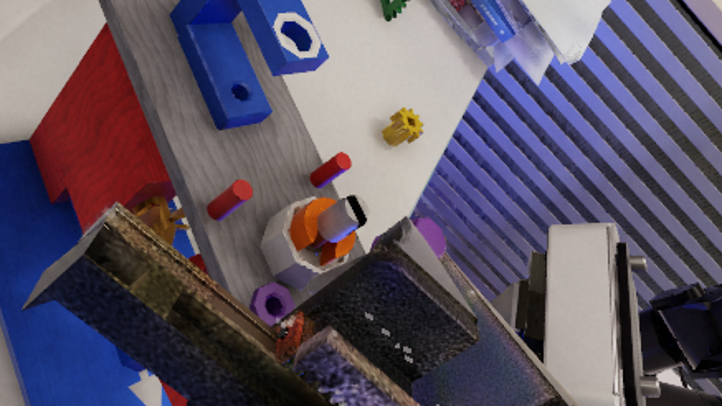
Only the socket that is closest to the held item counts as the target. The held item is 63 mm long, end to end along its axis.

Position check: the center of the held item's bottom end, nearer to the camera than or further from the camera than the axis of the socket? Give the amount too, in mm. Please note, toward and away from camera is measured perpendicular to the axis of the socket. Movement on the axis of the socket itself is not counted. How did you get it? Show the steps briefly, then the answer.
Leading end at [310, 288], socket at [275, 305]
Gap along the axis ≈ 27.9 mm
Pushed straight in, it lands at [271, 309]
Its miss has a component of 5.2 px nearer to the camera
Scale that way ≈ 2.12 px/mm
Offset = 5.2 / 2.12 = 2.5 mm
Answer: nearer, 2.5 mm
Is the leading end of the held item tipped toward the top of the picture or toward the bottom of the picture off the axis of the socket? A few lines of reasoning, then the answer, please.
Leading end at [310, 288]
50 mm back along its center line: [402, 250]
If it were straight, that would be at [396, 241]
The difference has a component of 10.7 px toward the bottom of the picture
At about 3.15 px/mm, that's 10.7 / 3.15 = 3.4 mm
Its tail end leans asin(3.4 / 50) = 4° that way, so its leading end points toward the top of the picture
Answer: up
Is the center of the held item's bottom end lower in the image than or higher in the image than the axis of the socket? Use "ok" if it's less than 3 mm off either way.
ok
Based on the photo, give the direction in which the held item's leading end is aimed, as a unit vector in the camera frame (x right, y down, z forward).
[-0.66, 0.43, 0.62]
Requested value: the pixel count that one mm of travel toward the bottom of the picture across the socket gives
2.5
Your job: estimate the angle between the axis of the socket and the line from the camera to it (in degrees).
35°
